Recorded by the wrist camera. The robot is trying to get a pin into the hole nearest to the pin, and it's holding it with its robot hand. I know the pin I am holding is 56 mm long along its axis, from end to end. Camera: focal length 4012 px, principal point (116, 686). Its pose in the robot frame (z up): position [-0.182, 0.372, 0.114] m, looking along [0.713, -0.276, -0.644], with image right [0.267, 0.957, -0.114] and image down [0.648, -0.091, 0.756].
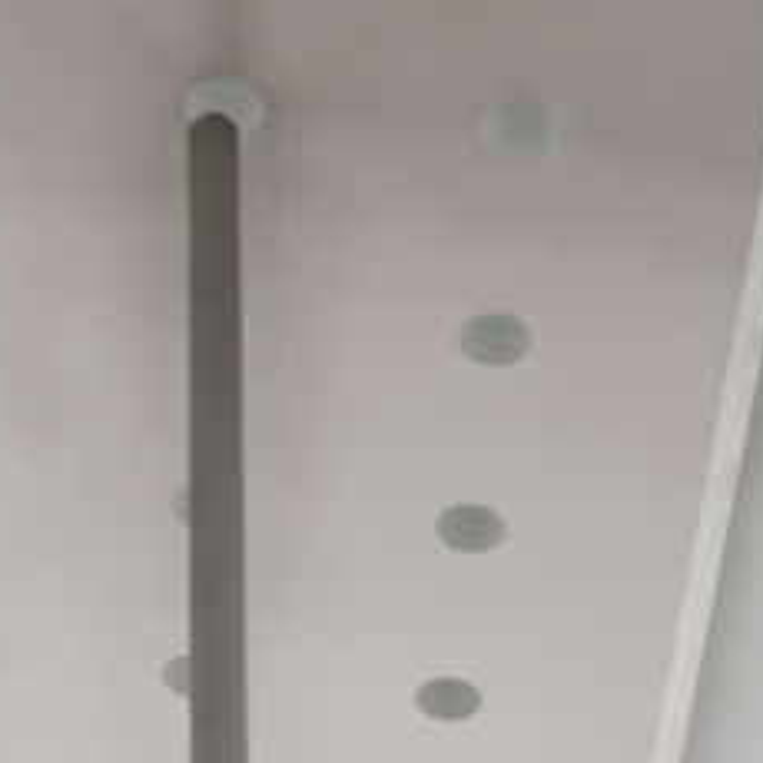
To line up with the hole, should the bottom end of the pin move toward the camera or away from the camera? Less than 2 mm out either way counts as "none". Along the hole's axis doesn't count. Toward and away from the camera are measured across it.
none
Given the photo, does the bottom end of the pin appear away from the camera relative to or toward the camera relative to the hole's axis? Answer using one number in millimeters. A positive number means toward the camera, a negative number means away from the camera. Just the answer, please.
0.0
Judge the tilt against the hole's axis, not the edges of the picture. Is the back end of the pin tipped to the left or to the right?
right
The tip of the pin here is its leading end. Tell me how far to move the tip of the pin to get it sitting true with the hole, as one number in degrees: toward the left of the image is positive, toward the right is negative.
-6°
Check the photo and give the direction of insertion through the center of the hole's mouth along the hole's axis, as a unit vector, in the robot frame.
[0.00, 0.00, -1.00]
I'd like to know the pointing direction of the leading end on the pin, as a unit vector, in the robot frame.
[-0.03, -0.10, -0.99]
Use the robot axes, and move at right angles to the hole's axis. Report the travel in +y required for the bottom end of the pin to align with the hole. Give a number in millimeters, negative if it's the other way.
0.3
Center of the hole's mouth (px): (223, 106)
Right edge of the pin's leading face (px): (238, 123)
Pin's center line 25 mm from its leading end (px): (218, 700)
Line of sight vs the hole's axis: 42 degrees
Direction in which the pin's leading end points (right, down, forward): [0.01, -0.77, 0.64]
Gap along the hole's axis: 0.8 mm
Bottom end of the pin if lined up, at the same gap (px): (220, 122)
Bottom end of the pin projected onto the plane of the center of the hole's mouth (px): (215, 105)
